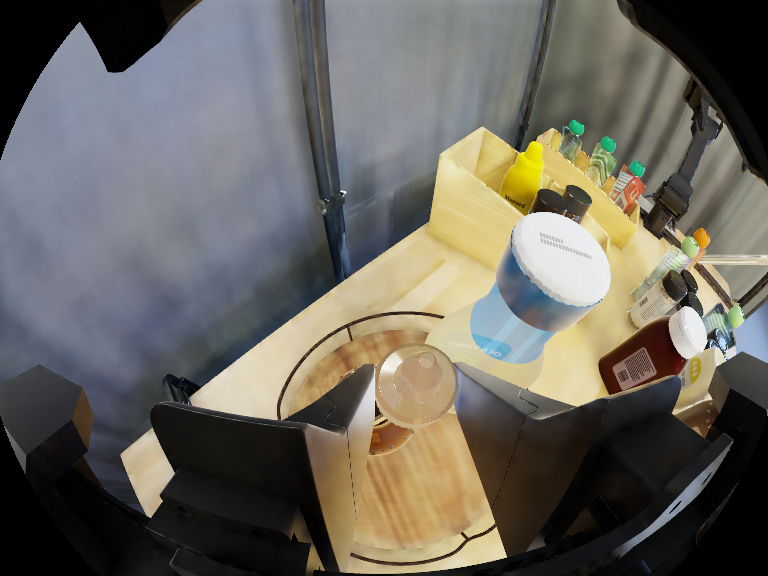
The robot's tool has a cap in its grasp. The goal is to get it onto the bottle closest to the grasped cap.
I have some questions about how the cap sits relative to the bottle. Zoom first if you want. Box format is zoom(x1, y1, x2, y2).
zoom(310, 280, 540, 510)
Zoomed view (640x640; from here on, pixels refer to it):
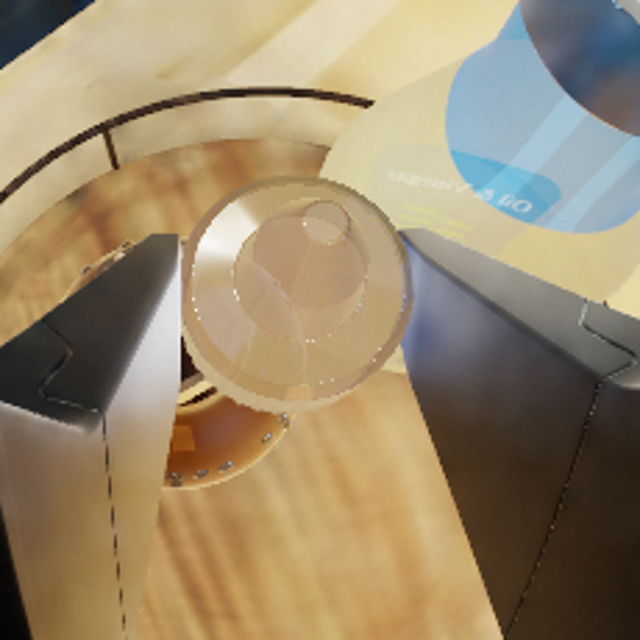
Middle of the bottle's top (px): (165, 312)
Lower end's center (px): (285, 310)
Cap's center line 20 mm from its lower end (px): (302, 273)
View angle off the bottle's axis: 13°
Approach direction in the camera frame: [0.00, 0.56, 0.83]
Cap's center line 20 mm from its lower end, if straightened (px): (301, 272)
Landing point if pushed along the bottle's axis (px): (282, 316)
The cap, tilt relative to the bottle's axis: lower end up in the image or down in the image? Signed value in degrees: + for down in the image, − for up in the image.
0
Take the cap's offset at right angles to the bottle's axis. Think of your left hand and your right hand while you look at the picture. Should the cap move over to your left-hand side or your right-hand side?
It should move over to the left-hand side.
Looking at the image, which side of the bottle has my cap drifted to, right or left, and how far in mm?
Right, 17 mm
